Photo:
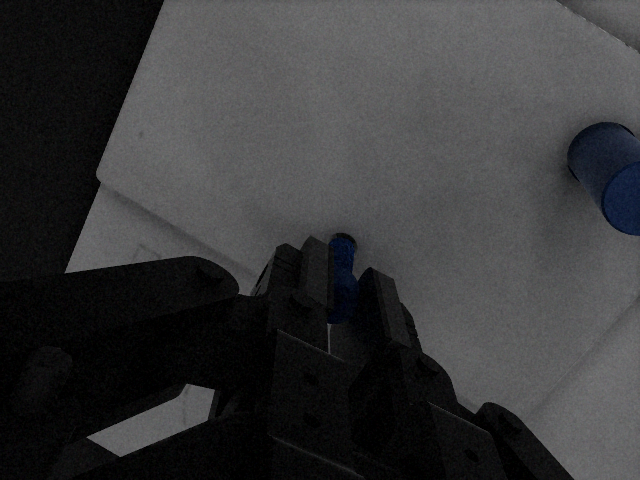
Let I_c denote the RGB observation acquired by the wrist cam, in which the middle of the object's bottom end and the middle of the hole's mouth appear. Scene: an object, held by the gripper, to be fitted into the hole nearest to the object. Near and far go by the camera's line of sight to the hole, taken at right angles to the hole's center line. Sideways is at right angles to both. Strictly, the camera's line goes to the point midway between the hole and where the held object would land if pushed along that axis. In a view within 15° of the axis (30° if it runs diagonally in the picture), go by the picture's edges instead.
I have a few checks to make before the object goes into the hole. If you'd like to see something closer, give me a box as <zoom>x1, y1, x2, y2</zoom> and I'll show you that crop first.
<zoom>290, 210, 400, 320</zoom>
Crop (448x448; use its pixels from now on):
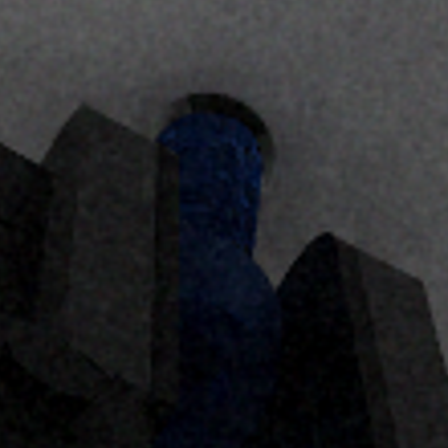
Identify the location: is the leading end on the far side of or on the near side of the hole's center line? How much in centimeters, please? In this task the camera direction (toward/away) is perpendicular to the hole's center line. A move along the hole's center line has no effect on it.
0.00 cm
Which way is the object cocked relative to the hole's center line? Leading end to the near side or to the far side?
near side
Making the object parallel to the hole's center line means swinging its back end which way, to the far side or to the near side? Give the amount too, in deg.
3.9° to the near side
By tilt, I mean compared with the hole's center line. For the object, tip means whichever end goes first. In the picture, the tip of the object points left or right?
left
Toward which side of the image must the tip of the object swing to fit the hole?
Right
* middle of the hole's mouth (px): [210, 153]
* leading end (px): [206, 162]
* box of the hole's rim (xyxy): [148, 94, 272, 210]
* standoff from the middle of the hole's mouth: 0.16 cm
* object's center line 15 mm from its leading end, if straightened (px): [169, 249]
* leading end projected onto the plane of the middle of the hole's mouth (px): [210, 153]
